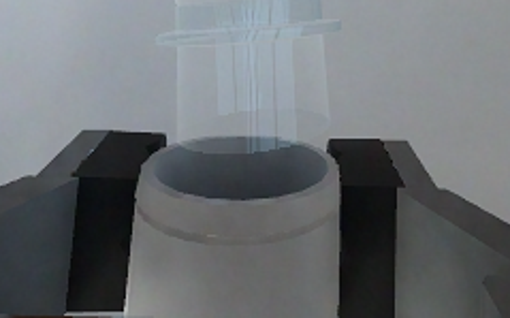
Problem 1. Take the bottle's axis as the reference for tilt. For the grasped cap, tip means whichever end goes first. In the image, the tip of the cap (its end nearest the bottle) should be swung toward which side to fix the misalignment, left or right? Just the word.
left

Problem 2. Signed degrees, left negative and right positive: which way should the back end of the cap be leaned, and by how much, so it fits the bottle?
+6°

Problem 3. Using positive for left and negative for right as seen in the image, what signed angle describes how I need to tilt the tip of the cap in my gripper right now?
6°

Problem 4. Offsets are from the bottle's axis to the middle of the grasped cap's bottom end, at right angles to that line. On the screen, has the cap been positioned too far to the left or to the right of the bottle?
It has been positioned too far to the left.

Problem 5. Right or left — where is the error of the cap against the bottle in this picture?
Left

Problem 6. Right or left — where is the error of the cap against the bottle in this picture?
Left
